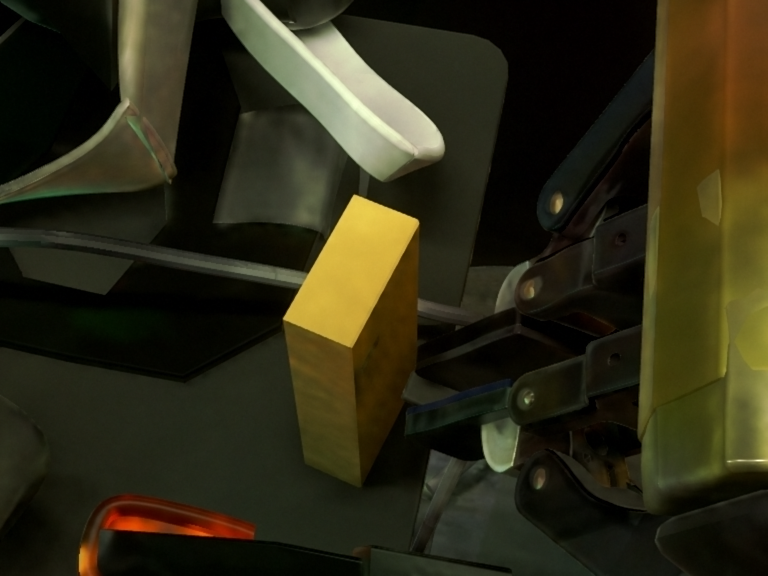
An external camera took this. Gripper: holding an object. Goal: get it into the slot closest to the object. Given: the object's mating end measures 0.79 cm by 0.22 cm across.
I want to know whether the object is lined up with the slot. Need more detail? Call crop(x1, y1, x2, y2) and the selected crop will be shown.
crop(340, 330, 450, 440)
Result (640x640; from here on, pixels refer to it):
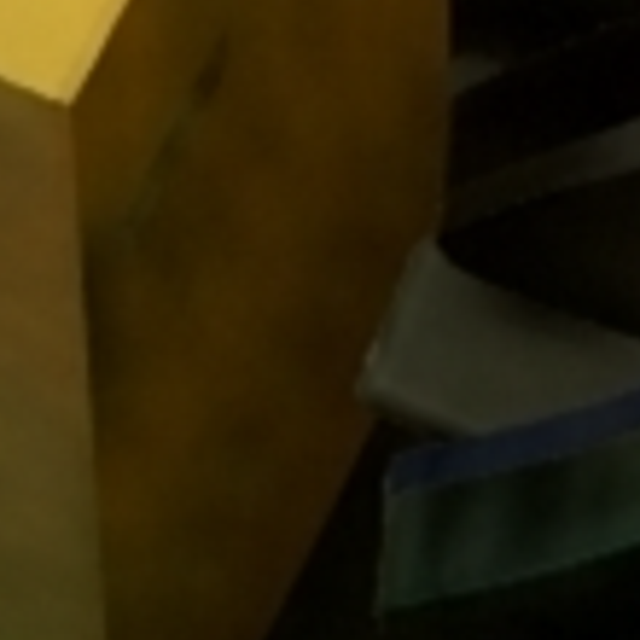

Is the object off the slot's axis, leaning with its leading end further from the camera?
no

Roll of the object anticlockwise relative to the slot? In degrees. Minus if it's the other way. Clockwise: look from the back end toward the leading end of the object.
+1

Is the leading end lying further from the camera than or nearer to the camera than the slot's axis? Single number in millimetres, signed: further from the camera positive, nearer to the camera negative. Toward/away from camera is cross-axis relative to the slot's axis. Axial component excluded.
+8.3

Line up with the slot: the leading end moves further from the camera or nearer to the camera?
nearer

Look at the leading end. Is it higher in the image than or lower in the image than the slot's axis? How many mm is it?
3.1 mm lower

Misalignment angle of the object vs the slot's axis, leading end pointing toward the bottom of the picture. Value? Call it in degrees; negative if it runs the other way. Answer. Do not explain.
-2
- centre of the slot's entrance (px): (176, 140)
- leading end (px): (388, 313)
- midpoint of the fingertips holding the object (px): (609, 433)
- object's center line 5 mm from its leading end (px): (498, 365)
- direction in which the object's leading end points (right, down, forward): [-0.90, -0.42, -0.11]

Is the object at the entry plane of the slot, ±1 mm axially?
no
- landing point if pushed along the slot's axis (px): (185, 227)
